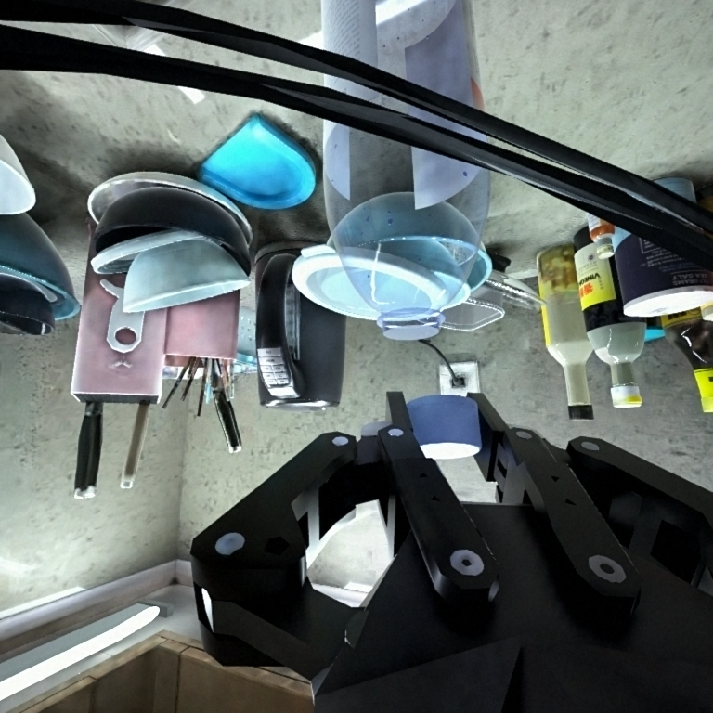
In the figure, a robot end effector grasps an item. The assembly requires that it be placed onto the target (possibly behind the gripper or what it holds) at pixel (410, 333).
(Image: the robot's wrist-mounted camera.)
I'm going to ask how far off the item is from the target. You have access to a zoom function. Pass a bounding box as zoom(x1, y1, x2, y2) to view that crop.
zoom(350, 250, 570, 470)
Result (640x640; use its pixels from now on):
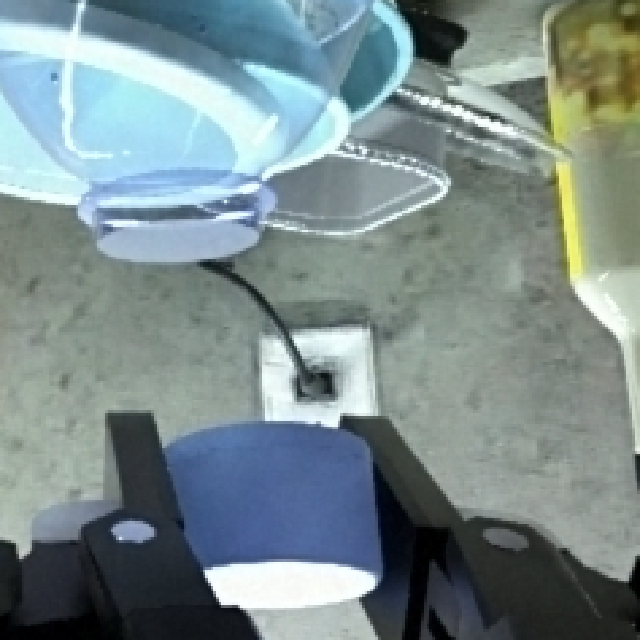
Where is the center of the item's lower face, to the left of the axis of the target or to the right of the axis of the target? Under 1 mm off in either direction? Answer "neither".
Right
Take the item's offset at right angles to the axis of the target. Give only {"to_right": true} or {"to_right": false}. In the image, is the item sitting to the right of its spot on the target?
{"to_right": true}
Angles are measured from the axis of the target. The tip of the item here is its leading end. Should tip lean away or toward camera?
toward
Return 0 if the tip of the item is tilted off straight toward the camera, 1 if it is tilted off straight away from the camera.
1
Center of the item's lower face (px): [261, 457]
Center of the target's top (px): [177, 242]
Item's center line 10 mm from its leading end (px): [266, 525]
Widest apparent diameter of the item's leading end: 214 px
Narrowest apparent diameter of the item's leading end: 68 px
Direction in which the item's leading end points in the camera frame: [0.02, -0.89, 0.45]
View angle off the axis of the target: 75°
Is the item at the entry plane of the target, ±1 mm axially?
No
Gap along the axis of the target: 33 mm
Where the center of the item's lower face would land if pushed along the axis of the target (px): [247, 234]
